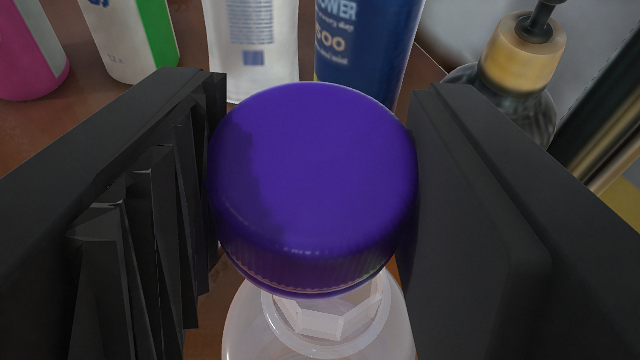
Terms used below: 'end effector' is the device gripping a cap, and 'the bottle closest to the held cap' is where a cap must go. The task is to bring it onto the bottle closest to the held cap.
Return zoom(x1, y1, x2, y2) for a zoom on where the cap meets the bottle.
zoom(180, 20, 520, 360)
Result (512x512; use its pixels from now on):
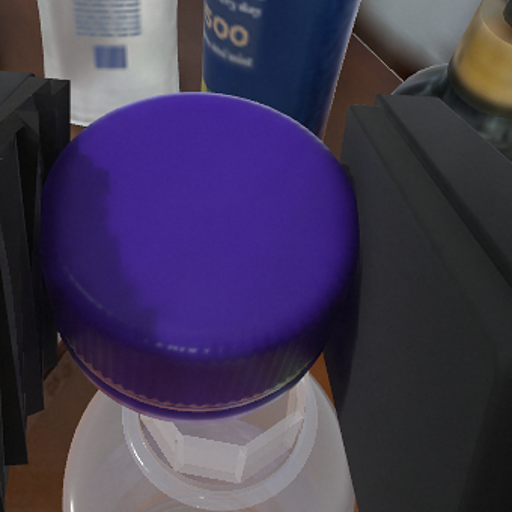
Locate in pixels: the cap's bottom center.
[194, 292]
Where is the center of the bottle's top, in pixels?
[224, 369]
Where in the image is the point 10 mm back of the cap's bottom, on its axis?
[198, 241]
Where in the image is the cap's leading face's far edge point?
[207, 185]
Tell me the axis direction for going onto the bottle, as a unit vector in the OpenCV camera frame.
[-0.04, 0.55, 0.83]
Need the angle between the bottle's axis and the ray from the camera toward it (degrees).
24
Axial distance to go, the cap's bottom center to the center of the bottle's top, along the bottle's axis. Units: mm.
25.9 mm
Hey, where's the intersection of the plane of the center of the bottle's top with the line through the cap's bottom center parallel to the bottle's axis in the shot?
[190, 386]
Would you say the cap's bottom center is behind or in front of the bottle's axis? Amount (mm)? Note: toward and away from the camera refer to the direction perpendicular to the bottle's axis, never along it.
2.9 mm in front
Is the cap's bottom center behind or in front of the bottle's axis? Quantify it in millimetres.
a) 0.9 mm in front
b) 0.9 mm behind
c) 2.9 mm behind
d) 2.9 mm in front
d
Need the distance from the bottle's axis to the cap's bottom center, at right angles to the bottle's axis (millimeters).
5.4
